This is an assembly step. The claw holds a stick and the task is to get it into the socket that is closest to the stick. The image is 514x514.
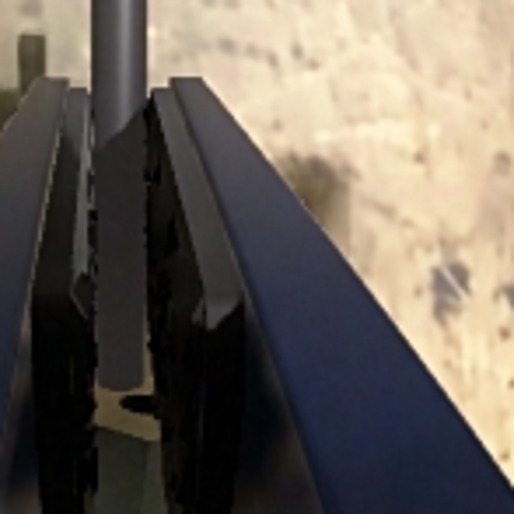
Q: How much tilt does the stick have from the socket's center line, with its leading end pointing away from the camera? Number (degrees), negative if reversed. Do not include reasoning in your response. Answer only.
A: 7.9
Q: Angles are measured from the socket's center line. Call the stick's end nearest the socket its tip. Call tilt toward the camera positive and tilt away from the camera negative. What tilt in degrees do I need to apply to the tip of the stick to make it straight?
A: +7.9°
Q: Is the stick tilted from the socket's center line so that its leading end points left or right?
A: Right
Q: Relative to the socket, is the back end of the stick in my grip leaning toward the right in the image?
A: No
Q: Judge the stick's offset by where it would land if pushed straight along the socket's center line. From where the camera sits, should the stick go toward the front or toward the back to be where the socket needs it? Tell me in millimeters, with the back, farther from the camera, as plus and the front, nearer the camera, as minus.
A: +4.5 mm
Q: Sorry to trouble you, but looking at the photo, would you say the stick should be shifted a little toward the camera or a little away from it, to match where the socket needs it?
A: away
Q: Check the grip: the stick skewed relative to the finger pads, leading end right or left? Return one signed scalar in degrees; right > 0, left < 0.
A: 0.0
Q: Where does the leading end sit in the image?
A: (120, 379)
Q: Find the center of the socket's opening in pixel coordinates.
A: (144, 404)
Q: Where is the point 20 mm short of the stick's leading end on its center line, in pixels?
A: (119, 217)
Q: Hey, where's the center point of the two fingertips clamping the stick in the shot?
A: (119, 197)
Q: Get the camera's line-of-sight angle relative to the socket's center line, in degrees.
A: 67.3
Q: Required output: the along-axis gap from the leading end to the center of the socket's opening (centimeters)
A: 0.47
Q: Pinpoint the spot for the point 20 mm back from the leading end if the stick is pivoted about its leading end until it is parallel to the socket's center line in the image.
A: (138, 212)
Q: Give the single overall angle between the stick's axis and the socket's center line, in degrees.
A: 9.6
